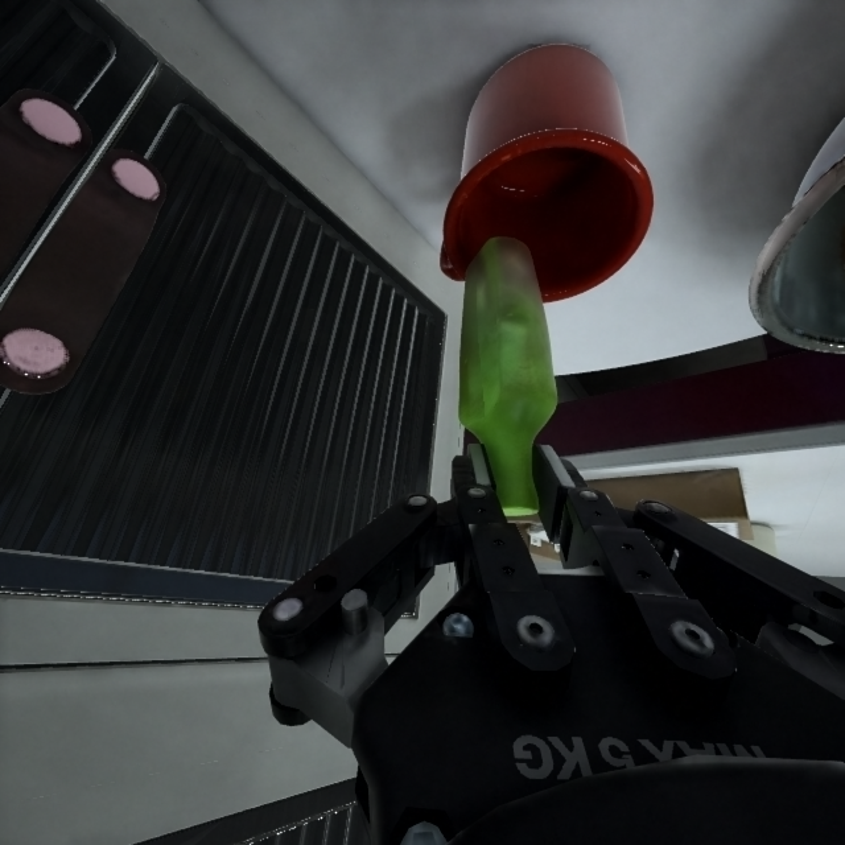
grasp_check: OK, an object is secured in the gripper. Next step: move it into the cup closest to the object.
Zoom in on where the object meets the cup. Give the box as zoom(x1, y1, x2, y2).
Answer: zoom(230, 0, 720, 490)
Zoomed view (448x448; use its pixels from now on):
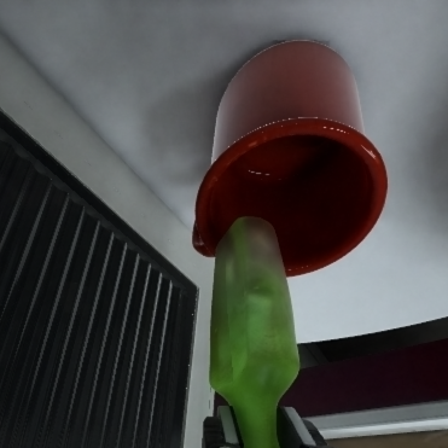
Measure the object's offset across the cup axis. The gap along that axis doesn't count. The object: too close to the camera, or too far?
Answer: Too far
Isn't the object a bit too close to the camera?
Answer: No
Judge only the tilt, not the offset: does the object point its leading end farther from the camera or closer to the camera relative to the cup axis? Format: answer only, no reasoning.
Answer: closer
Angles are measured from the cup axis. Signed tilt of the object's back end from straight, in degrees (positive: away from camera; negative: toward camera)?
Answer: +4°
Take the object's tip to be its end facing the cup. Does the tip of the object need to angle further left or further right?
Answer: Further right
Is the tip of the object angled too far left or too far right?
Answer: Too far left
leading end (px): (244, 238)
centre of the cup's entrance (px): (284, 218)
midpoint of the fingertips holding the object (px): (250, 428)
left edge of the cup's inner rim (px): (203, 226)
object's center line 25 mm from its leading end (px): (246, 277)
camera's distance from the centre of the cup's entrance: 21.1 cm
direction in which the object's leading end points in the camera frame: [0.02, -0.94, 0.34]
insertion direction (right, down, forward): [0.10, -0.91, 0.40]
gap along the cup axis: 4.2 mm
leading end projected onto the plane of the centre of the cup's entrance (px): (244, 232)
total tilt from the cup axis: 6 degrees
